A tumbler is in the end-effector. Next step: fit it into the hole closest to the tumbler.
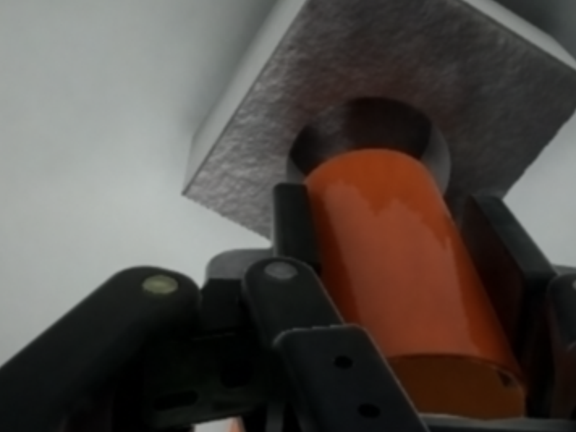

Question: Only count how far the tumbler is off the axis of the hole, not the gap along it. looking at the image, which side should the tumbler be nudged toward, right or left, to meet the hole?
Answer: right
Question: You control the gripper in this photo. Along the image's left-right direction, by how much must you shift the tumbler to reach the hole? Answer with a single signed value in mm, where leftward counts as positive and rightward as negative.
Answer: -1.8 mm
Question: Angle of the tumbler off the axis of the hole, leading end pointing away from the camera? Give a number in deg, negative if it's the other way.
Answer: -17
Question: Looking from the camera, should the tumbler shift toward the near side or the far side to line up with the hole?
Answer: Near side
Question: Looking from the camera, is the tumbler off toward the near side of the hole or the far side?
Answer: Far side
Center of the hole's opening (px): [367, 172]
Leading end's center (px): [365, 197]
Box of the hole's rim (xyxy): [285, 96, 450, 242]
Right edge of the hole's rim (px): [449, 154]
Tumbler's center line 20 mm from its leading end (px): [379, 269]
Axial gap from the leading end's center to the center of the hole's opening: 6.7 mm
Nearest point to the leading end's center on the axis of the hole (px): [371, 186]
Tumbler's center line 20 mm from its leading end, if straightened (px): [376, 248]
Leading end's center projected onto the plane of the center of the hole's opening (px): [361, 182]
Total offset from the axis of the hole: 2.9 mm
